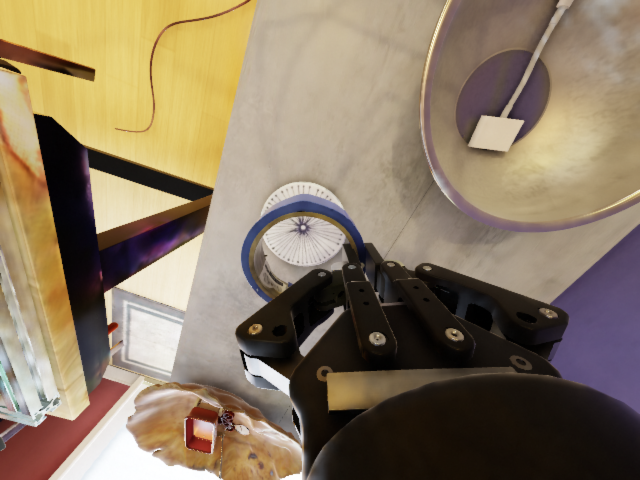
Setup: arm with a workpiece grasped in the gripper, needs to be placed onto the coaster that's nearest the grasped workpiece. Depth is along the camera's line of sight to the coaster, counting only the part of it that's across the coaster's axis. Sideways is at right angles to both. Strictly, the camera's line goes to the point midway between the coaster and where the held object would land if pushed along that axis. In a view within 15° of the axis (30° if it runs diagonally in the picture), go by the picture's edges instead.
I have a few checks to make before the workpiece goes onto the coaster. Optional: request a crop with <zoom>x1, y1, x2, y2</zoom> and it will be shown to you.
<zoom>210, 140, 430, 360</zoom>
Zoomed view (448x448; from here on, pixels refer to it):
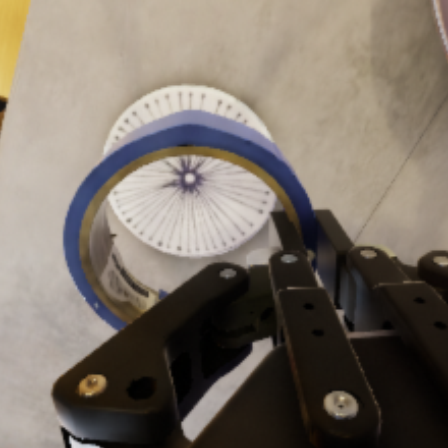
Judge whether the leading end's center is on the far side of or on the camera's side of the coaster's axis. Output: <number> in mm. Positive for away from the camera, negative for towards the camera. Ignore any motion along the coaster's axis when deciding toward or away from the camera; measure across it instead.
-8.6
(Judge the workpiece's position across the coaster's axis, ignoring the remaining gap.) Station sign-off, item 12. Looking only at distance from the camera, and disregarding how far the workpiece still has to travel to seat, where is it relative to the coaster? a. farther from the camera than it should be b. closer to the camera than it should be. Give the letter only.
b
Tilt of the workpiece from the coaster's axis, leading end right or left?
Left
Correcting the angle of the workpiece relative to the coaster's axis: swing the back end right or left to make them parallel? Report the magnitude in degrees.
6° left
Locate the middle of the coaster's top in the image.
(189, 179)
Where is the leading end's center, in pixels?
(195, 222)
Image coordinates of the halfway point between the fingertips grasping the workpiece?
(299, 233)
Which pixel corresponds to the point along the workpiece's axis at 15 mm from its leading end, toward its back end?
(194, 239)
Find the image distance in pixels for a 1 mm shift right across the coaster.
1.7
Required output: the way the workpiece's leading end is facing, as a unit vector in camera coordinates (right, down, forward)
[-0.03, -0.39, 0.92]
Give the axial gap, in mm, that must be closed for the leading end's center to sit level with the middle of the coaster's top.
Unclear from this far: probably 46 to 72 mm. A closer look would settle it.
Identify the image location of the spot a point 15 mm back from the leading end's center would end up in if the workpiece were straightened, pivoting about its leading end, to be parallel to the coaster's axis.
(190, 238)
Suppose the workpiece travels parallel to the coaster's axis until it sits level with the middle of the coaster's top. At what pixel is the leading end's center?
(211, 172)
